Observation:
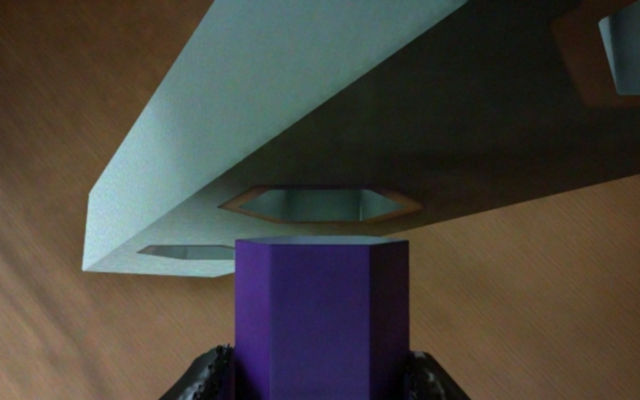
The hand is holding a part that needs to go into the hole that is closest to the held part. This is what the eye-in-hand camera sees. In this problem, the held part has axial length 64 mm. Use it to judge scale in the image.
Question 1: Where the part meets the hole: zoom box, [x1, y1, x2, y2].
[180, 70, 510, 400]
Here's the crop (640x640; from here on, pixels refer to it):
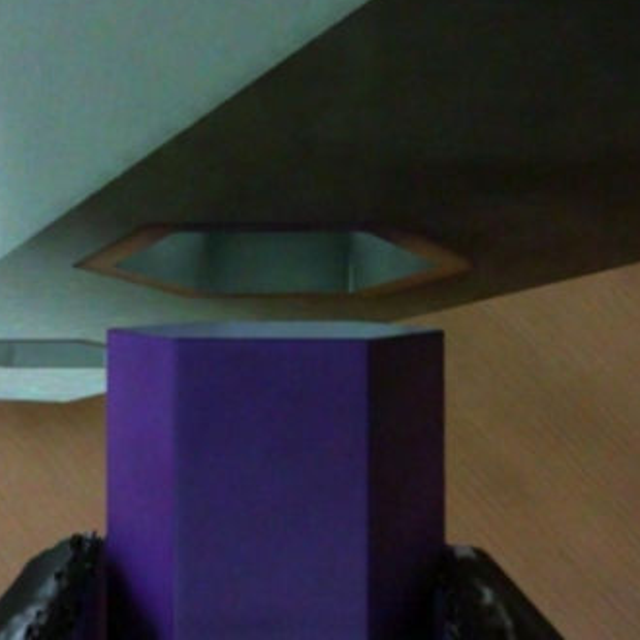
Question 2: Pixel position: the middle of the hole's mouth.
(274, 266)
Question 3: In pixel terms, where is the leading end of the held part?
(274, 328)
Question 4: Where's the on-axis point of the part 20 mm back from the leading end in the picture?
(274, 565)
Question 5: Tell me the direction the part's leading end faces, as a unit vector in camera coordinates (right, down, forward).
[0.00, -1.00, 0.01]
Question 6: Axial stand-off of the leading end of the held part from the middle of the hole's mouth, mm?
6.7 mm
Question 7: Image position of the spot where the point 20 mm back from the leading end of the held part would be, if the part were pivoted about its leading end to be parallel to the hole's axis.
(274, 574)
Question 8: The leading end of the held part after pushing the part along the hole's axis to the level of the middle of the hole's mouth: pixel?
(275, 250)
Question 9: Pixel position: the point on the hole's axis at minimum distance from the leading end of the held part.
(274, 339)
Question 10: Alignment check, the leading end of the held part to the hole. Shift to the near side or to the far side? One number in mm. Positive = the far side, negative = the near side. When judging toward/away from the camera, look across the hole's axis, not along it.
6.3
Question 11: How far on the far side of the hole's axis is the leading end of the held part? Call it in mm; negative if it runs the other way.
-6.3
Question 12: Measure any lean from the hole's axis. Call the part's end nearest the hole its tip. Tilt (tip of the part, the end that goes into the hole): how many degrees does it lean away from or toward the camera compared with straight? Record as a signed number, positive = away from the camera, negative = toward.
-12°
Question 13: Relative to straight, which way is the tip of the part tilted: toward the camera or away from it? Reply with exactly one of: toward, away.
toward
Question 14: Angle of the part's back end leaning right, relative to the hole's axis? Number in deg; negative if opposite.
0
